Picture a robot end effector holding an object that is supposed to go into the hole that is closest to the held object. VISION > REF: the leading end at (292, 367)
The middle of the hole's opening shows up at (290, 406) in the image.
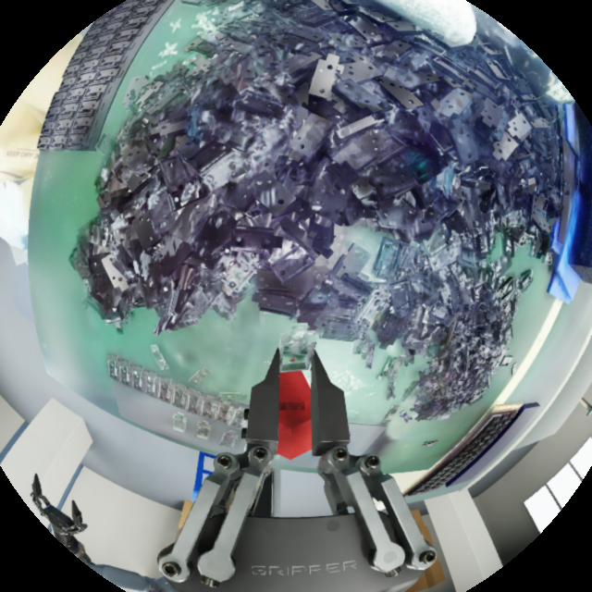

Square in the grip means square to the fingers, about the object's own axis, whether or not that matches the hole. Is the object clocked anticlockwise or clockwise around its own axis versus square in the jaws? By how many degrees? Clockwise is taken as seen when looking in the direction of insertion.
anticlockwise, 10 deg

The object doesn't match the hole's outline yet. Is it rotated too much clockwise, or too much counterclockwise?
It's rotated too much counterclockwise.

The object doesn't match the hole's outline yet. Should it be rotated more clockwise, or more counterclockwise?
It should be rotated more clockwise.

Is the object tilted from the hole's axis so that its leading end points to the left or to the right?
left

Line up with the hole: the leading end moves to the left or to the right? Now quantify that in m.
left, 0.0009 m

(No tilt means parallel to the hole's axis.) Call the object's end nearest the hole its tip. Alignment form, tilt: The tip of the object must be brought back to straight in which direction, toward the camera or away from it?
The tip must be brought back 21° toward the camera.

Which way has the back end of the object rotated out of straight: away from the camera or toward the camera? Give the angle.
Toward the camera, 21°
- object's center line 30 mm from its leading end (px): (298, 337)
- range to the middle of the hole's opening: 16.7 cm
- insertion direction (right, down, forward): [-0.03, 0.94, 0.35]
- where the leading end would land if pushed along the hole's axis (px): (292, 402)
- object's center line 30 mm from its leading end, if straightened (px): (294, 324)
